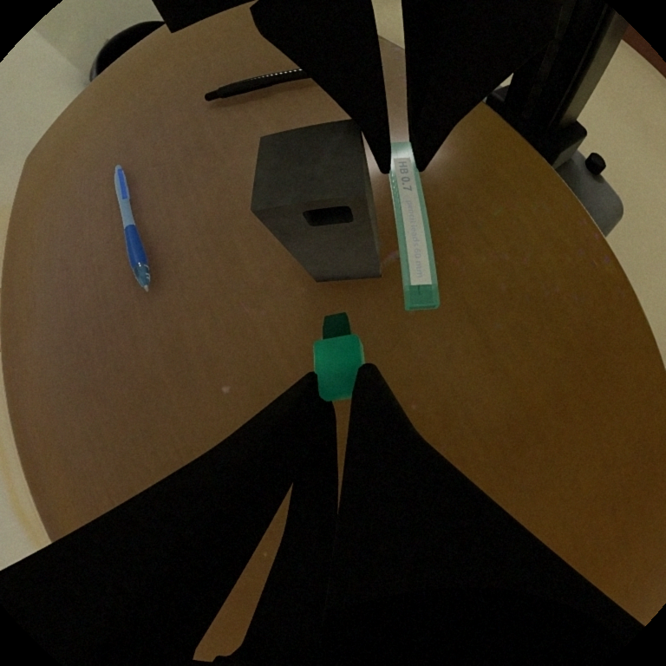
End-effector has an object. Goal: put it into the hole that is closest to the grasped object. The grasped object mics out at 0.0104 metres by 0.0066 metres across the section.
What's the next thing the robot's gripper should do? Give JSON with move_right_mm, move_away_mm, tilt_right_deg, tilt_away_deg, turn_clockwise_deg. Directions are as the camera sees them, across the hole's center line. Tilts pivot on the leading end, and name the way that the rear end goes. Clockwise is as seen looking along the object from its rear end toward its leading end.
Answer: {"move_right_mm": -1.5, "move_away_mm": 3.2, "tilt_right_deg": -3, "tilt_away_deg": 19, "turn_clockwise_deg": 3}
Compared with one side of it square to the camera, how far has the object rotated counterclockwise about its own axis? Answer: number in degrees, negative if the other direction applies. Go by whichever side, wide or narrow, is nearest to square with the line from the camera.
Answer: +13
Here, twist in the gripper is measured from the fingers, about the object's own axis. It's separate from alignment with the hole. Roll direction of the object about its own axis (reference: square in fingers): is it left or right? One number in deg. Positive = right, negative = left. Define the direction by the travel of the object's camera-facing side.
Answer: -2
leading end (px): [336, 316]
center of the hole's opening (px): [328, 216]
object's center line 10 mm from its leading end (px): [339, 355]
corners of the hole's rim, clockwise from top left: [300, 211], [349, 205], [354, 222], [310, 227]
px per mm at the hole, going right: 3.7
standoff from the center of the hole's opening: 2.86 cm
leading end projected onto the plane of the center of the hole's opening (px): [334, 210]
